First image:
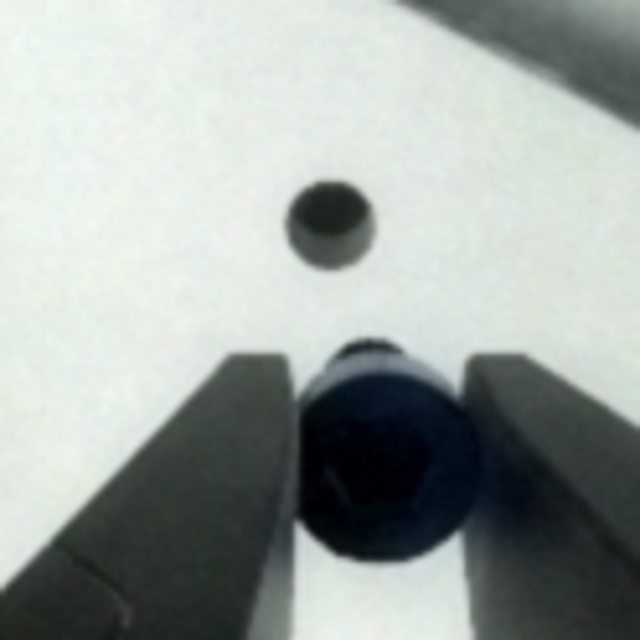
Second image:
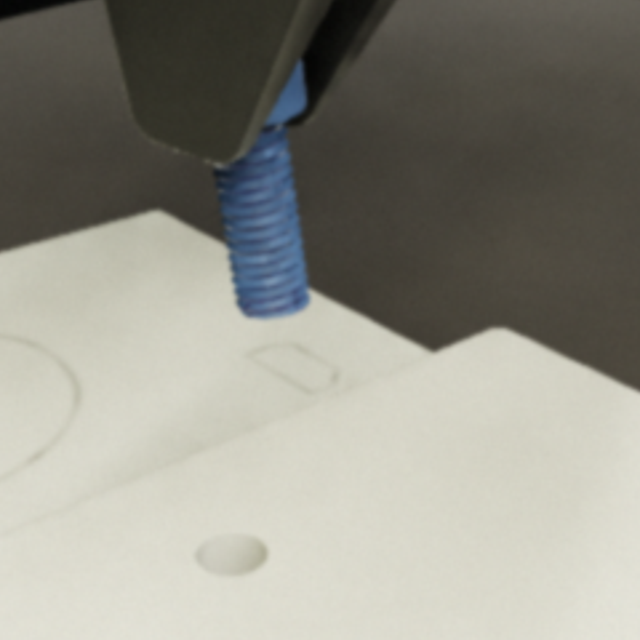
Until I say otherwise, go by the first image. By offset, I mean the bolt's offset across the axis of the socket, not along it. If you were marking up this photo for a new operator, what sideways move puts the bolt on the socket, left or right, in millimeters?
Left, 3 mm

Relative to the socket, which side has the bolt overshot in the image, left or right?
Right

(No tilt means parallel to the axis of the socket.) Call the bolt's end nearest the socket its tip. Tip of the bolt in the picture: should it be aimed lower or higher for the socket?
higher

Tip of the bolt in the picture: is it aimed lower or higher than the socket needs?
lower

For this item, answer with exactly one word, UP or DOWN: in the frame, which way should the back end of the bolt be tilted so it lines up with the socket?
DOWN

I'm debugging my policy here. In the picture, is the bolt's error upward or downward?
Downward

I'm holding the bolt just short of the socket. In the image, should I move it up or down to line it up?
up

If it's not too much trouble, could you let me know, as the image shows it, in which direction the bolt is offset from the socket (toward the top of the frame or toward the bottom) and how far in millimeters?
Toward the bottom of the frame, 5 mm
